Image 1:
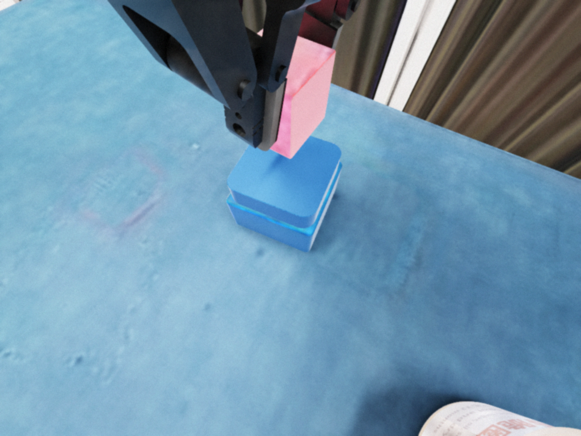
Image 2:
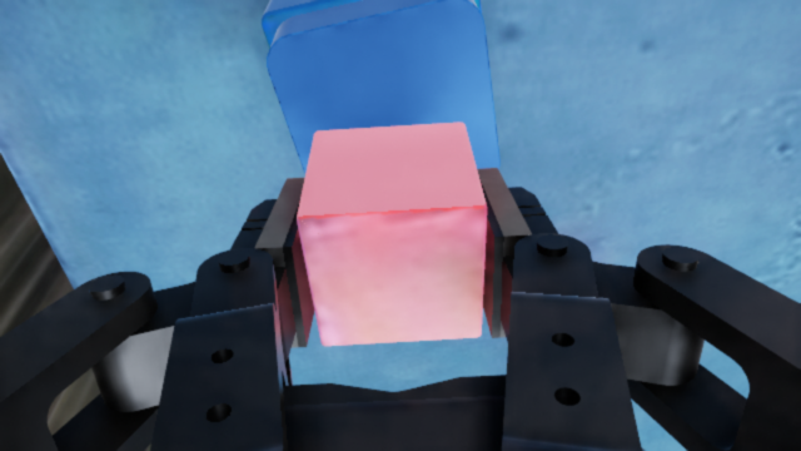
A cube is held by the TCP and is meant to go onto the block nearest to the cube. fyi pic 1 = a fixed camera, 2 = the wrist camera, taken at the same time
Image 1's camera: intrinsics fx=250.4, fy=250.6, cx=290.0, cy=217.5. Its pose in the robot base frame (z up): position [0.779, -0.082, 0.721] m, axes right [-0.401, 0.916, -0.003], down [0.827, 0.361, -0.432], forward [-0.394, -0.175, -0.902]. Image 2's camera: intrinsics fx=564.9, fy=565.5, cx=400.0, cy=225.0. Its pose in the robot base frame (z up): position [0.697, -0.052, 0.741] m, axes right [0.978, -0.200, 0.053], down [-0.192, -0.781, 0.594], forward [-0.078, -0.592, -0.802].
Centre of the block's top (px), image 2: [391, 119]
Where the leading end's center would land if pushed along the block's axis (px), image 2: [389, 130]
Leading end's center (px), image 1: [280, 124]
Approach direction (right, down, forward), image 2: [-0.05, -0.59, 0.80]
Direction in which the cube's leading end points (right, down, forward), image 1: [-0.02, 0.45, 0.89]

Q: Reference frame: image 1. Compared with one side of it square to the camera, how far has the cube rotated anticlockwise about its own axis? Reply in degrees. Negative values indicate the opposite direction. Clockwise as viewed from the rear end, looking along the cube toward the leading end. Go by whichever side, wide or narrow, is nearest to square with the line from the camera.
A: -34
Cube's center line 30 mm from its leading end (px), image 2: [396, 266]

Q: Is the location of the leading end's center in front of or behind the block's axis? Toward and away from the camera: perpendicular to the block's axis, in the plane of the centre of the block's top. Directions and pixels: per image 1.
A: Behind

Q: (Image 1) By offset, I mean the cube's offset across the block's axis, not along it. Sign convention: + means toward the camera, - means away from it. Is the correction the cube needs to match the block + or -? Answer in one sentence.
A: The correction is +.
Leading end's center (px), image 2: [393, 189]
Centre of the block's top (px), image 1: [285, 165]
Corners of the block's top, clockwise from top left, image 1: [264, 120], [345, 146], [312, 221], [221, 186]
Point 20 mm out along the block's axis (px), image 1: [285, 143]

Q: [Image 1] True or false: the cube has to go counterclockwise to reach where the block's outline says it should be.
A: True.
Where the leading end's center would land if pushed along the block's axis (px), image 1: [282, 162]

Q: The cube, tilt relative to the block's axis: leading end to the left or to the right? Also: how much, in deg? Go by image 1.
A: Left, 1°

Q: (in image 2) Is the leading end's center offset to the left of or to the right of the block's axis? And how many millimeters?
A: Left, 1.0 mm

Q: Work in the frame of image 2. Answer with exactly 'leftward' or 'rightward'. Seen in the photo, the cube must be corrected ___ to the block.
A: rightward

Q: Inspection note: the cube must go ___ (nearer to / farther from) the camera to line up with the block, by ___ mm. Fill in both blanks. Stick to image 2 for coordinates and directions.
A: Nearer to, 3.3 mm

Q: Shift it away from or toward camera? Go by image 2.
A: Toward
